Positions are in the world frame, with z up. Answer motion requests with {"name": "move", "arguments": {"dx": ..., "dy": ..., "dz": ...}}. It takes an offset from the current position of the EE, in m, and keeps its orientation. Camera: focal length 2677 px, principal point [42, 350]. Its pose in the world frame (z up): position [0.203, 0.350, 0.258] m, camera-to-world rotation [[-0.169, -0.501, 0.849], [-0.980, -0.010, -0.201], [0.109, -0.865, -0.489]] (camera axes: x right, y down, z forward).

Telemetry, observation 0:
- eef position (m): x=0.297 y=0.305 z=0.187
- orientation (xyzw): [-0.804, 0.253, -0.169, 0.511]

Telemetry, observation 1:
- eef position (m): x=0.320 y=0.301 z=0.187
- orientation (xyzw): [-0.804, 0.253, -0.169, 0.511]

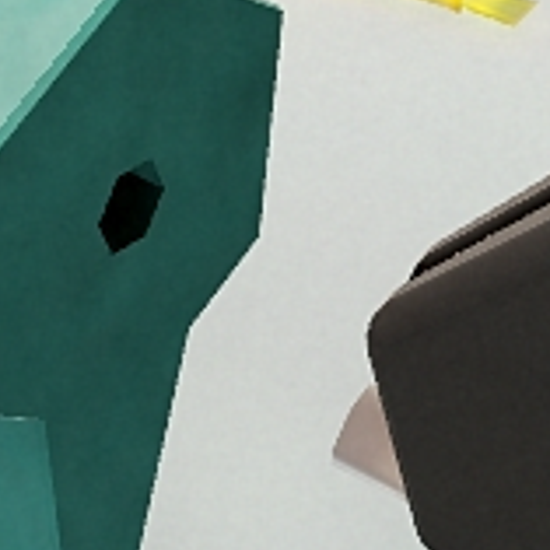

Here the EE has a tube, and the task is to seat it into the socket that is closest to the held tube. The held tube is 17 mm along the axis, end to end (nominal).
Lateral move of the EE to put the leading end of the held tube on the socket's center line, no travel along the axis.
{"name": "move", "arguments": {"dx": 0.000, "dy": 0.000, "dz": 0.007}}

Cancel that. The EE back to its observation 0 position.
{"name": "move", "arguments": {"dx": -0.023, "dy": 0.004, "dz": 0.000}}
